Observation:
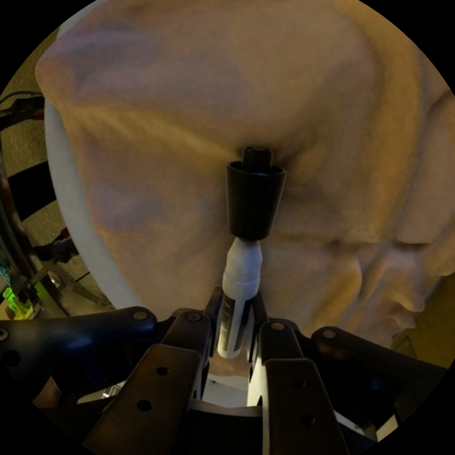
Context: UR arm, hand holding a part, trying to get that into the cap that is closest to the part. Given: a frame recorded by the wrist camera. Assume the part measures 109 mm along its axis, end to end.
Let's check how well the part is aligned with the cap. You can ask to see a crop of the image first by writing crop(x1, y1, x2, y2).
crop(190, 180, 320, 310)
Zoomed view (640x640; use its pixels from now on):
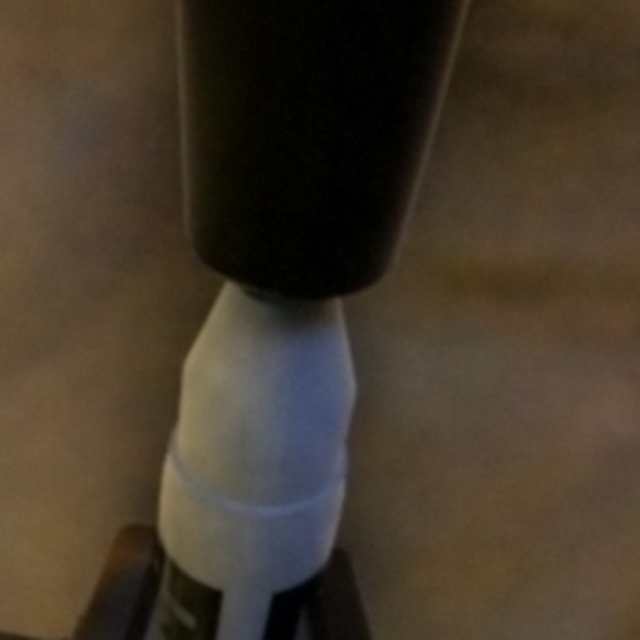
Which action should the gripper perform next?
It's lined up and straight, so slide it straight in.
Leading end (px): (284, 278)
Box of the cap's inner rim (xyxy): [193, 193, 389, 296]
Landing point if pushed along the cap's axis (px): (289, 239)
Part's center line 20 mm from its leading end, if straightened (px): (258, 461)
